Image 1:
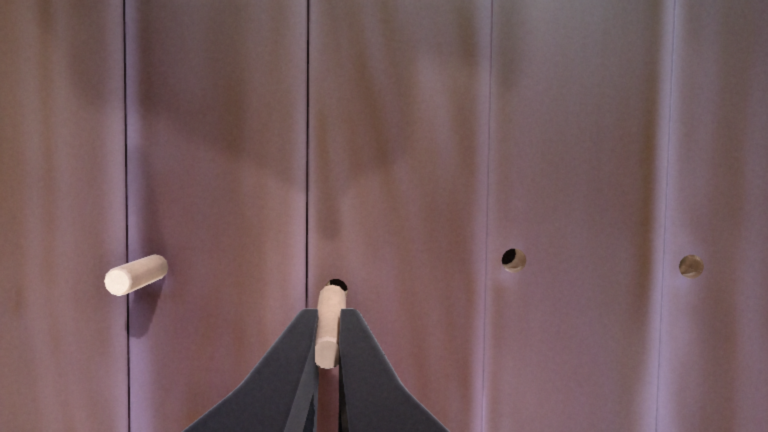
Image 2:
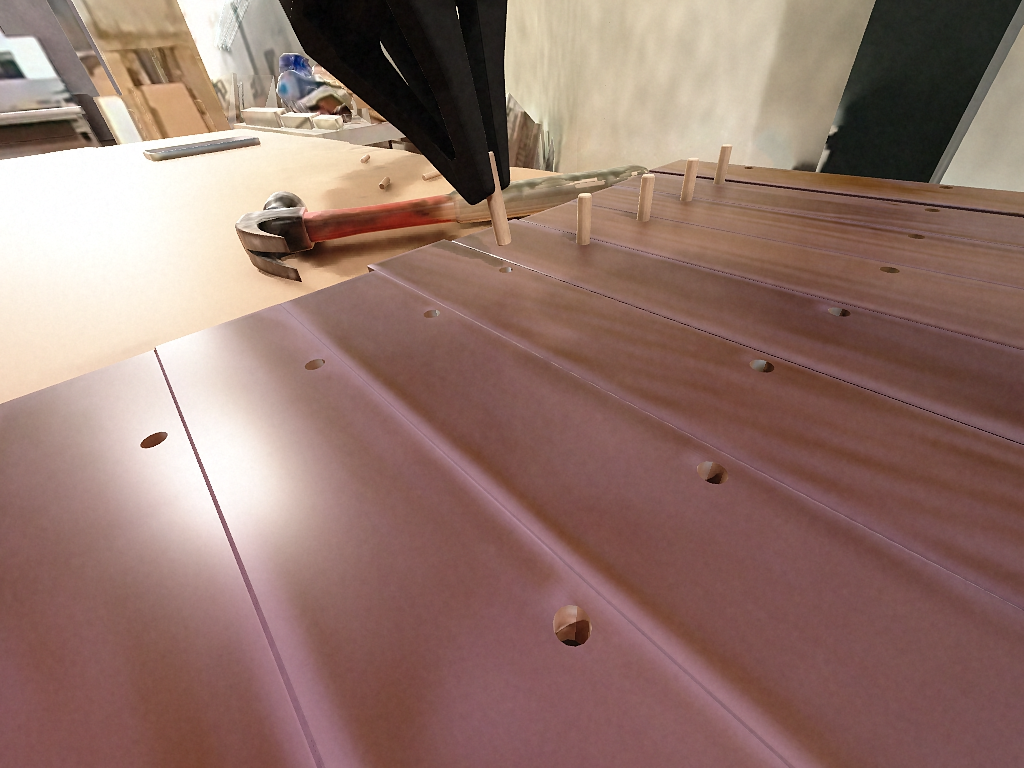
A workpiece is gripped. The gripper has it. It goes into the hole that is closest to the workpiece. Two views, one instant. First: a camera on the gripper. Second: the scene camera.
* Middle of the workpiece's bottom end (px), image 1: [332, 296]
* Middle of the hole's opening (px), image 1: [335, 290]
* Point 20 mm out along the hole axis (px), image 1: [325, 310]
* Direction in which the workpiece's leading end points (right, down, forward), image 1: [-0.05, -0.18, 0.98]
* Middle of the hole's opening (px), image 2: [505, 269]
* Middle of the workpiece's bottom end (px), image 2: [504, 243]
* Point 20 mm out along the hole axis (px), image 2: [501, 216]
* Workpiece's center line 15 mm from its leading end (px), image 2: [495, 201]
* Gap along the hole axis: 0.010 m
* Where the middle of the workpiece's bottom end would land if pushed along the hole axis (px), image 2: [506, 270]
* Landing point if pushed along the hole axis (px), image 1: [337, 287]

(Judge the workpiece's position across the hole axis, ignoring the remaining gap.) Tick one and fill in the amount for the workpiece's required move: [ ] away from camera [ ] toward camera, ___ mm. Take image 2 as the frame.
Away from camera, 1 mm

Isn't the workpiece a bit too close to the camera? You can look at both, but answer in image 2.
Yes

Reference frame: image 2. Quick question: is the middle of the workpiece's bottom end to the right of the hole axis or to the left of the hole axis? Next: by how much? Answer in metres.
0.000 m

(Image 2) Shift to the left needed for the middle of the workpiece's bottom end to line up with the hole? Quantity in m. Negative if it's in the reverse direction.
0.000

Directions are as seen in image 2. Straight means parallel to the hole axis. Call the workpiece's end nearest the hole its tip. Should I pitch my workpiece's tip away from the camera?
Yes.

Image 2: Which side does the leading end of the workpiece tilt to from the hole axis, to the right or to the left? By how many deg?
Right, 7 deg
